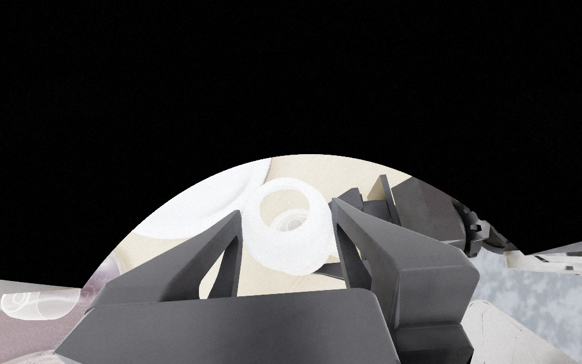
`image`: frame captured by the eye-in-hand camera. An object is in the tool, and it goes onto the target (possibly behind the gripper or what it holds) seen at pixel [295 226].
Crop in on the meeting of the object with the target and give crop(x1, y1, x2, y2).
crop(220, 160, 350, 290)
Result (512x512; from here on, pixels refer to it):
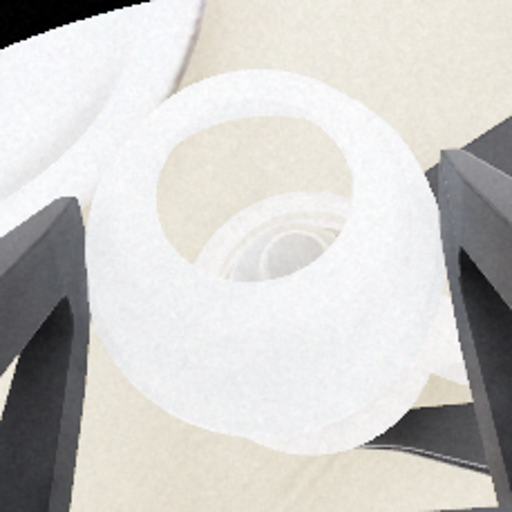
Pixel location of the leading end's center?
(265, 254)
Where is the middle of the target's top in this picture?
(297, 260)
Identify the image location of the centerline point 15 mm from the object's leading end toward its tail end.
(258, 213)
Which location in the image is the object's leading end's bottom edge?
(262, 439)
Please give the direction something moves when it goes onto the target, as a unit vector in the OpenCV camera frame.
[0.02, 0.38, 0.93]
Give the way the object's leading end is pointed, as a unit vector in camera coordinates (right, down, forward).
[0.05, 0.51, 0.86]
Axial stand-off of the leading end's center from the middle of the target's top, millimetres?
Can't tell exactly when looking along the axis: probably 14 to 31 mm. A side view would help.
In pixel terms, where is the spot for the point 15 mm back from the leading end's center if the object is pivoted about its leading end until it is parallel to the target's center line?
(261, 229)
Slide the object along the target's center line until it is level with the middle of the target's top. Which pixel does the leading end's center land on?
(268, 278)
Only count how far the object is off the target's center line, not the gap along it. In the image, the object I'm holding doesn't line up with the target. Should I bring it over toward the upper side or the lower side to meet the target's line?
upper
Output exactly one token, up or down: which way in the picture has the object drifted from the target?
down
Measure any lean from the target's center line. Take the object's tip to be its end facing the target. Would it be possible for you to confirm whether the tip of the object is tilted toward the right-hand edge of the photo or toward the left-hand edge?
It is tilted toward the right-hand edge.
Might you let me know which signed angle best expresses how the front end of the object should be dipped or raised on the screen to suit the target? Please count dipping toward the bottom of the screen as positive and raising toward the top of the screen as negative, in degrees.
-8°
